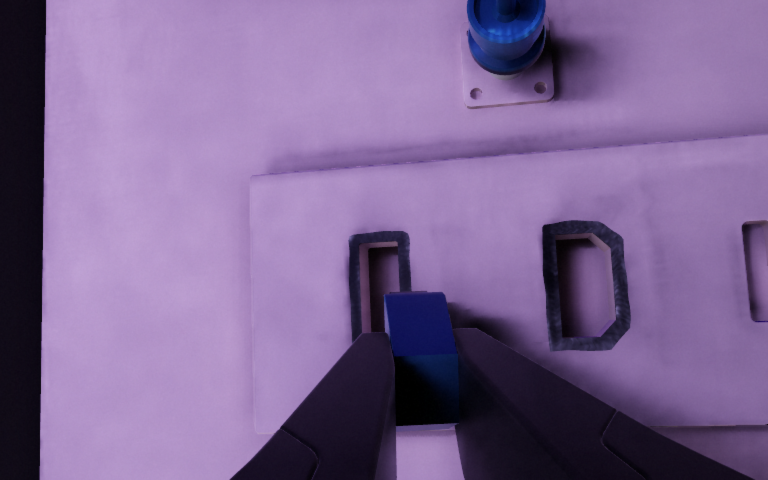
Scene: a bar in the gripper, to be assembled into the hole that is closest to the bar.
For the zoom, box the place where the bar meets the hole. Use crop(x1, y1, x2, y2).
crop(210, 80, 610, 480)
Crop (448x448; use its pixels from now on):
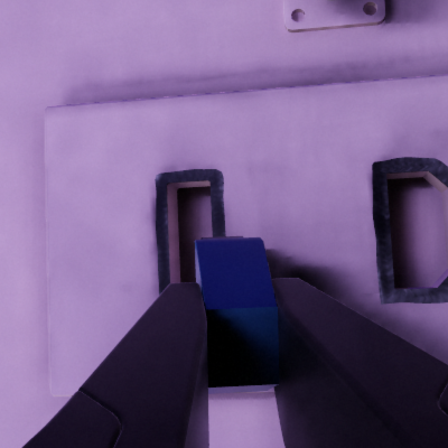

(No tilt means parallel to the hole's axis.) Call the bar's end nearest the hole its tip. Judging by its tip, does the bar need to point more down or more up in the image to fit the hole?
down

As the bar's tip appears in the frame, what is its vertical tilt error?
Tip tilted up

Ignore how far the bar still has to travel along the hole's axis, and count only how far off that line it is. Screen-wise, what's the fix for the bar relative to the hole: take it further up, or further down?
Take it further up on the screen.

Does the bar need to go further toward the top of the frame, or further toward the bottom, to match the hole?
Further toward the top

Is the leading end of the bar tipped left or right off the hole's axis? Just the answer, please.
Left

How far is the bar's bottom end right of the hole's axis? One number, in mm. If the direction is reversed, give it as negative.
7

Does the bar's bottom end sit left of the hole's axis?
No

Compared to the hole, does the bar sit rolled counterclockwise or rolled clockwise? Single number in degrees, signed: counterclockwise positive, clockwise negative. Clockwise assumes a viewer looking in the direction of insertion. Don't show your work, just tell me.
-1.4
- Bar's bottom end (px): (223, 296)
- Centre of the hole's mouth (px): (190, 239)
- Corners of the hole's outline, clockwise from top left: (165, 182), (210, 179), (215, 298), (170, 299)
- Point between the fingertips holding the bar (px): (223, 318)
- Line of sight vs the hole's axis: 10.5°
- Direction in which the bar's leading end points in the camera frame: [-0.05, -0.10, 0.99]

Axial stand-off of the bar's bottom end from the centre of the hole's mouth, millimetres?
Can't tell exactly when looking along the axis: roughly 4 to 18 mm. A look from the side would settle it.
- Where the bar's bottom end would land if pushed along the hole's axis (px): (230, 294)
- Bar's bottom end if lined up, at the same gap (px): (181, 237)
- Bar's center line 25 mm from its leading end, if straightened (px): (195, 303)
